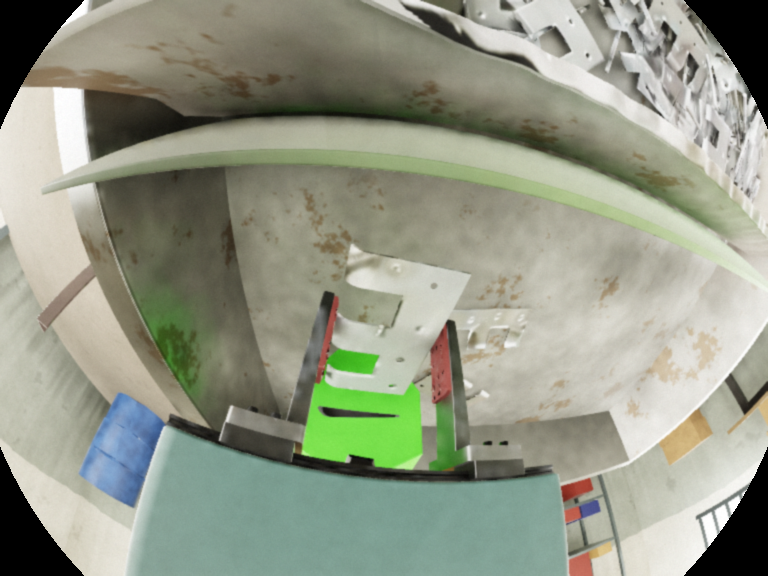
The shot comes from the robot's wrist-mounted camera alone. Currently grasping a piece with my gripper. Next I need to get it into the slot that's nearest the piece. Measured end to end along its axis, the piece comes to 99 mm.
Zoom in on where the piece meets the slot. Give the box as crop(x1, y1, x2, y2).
crop(250, 170, 530, 450)
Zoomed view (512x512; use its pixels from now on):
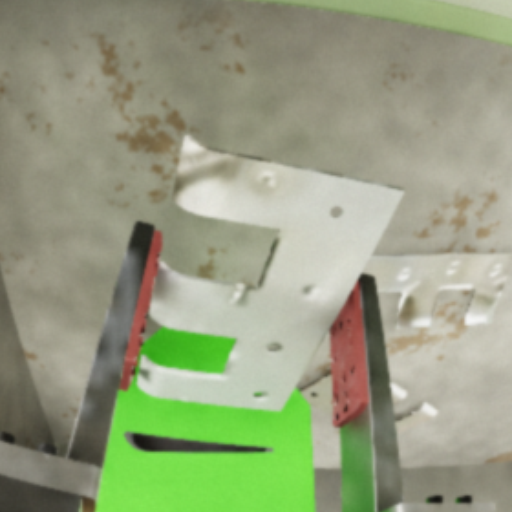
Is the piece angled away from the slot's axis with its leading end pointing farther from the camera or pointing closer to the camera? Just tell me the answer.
farther
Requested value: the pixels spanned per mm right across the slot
2.6
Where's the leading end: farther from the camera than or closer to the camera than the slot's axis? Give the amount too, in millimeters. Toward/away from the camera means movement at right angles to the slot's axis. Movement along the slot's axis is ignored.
2.2 mm farther
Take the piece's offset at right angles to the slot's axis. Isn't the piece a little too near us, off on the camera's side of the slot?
No
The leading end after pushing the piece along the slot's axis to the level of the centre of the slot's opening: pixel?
(204, 445)
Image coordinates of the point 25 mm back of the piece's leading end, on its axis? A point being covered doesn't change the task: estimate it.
(225, 362)
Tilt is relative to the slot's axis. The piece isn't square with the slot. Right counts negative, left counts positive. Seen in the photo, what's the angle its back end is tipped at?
-8°
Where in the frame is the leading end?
(209, 401)
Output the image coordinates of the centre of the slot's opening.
(197, 449)
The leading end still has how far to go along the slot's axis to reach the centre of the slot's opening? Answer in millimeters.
32.1 mm
